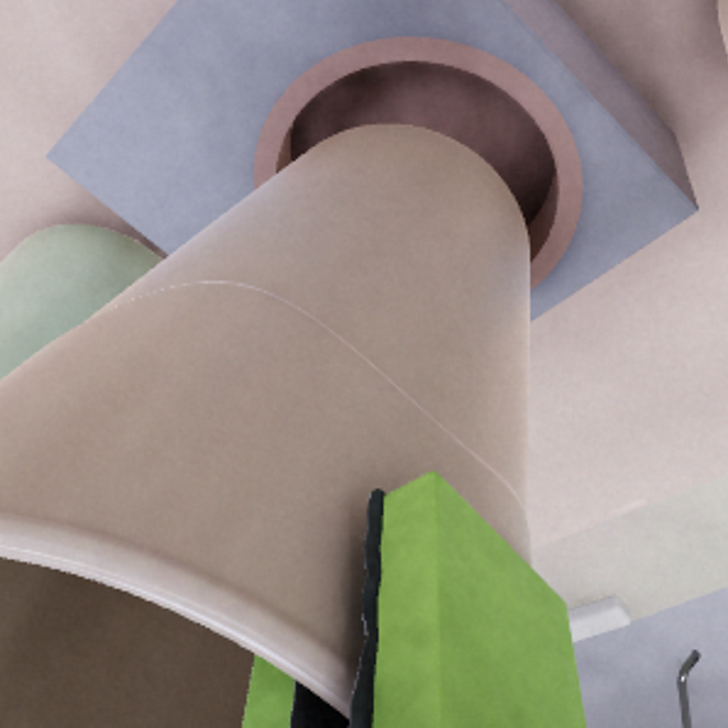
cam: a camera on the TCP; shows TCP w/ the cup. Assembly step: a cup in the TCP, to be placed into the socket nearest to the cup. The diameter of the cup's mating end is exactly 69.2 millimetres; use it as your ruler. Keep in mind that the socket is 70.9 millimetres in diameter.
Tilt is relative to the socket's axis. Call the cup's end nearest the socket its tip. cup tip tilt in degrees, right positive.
7.1
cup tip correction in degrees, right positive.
-7.1
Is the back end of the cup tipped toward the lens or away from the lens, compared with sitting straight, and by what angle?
Toward the lens, 8.5°
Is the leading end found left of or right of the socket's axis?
left
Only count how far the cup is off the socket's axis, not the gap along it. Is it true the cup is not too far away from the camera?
No
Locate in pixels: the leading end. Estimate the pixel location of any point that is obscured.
(397, 249)
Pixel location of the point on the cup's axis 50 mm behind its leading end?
(348, 347)
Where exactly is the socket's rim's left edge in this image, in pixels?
(275, 171)
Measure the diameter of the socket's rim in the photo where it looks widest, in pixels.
284 px
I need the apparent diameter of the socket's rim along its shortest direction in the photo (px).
245 px
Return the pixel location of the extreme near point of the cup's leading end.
(421, 125)
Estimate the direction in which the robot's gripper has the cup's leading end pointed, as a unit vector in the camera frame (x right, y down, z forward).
[0.23, -0.43, 0.87]
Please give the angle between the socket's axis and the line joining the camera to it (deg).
30.5°
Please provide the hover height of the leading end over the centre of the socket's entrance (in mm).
7.4 mm
